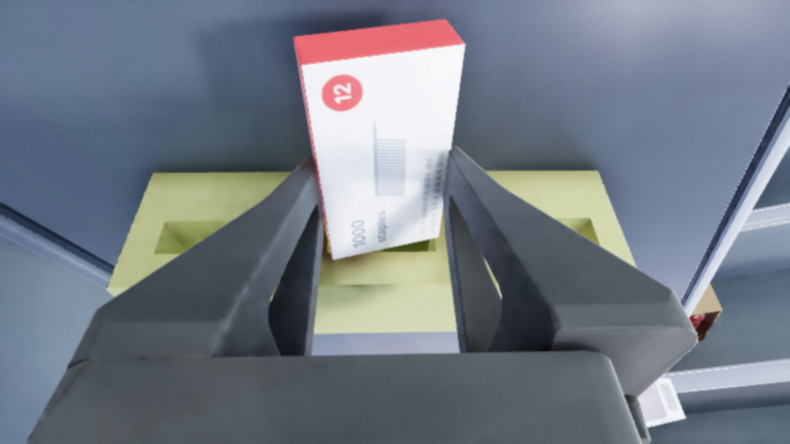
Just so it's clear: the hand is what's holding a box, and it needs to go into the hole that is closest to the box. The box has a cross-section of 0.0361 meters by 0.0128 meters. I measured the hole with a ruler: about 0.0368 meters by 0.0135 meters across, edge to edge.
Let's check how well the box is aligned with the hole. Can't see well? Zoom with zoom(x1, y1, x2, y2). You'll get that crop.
zoom(190, 0, 580, 390)
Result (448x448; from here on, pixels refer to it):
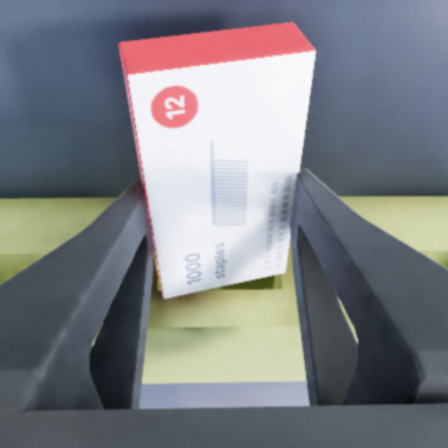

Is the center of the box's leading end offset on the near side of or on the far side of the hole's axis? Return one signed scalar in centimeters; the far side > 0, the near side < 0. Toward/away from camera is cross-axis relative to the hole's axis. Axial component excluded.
-0.20

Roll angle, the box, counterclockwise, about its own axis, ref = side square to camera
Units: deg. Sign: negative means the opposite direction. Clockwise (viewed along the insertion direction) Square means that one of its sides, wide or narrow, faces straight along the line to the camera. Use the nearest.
14

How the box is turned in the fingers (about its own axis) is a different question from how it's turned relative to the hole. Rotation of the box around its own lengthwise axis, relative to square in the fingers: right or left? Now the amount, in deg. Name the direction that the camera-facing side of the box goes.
right, 14°

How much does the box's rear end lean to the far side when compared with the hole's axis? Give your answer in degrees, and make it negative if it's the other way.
5

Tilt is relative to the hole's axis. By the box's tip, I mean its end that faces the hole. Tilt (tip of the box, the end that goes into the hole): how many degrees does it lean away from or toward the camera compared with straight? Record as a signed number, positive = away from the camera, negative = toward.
-5°

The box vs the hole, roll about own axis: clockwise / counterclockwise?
counterclockwise

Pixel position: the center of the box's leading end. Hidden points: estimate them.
(220, 269)

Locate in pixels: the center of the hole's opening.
(219, 270)

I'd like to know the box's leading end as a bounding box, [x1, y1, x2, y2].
[155, 242, 286, 299]

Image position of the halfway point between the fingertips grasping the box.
(221, 192)

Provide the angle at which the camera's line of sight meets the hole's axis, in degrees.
34°

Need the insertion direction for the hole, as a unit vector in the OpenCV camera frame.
[-0.02, 0.58, 0.81]

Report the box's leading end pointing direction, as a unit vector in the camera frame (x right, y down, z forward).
[-0.01, 0.66, 0.75]

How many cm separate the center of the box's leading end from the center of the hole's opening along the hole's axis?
0.36 cm

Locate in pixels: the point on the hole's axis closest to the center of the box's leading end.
(219, 263)

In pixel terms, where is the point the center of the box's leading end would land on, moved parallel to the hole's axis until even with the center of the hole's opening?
(220, 276)
